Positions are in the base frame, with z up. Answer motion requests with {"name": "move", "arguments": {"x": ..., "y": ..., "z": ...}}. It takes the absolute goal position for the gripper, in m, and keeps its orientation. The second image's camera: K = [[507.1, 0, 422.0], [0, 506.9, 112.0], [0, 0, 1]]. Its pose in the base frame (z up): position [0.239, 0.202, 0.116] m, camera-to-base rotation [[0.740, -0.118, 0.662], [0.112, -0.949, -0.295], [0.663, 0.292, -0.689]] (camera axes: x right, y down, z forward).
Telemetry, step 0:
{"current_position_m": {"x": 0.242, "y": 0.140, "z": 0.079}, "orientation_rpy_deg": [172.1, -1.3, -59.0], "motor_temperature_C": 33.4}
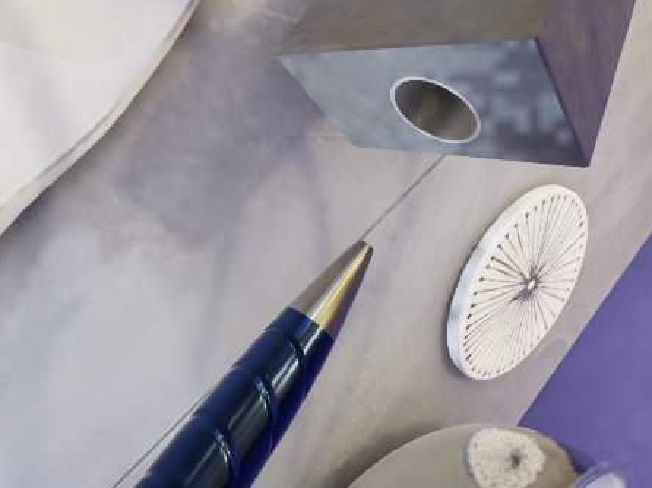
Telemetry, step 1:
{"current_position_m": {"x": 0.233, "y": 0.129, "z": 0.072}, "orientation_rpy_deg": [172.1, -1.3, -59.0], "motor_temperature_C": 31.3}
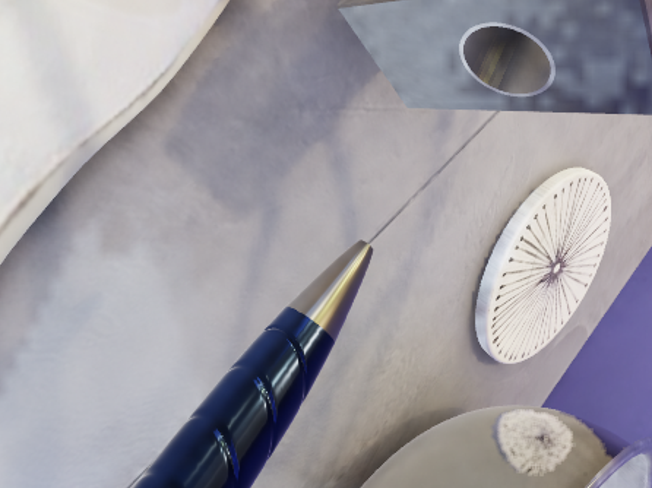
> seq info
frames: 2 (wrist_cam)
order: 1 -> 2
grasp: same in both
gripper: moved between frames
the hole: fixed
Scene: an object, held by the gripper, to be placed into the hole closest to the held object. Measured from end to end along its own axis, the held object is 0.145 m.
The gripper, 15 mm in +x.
{"name": "move", "arguments": {"x": 0.248, "y": 0.129, "z": 0.072}}

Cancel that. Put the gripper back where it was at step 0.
{"name": "move", "arguments": {"x": 0.242, "y": 0.140, "z": 0.079}}
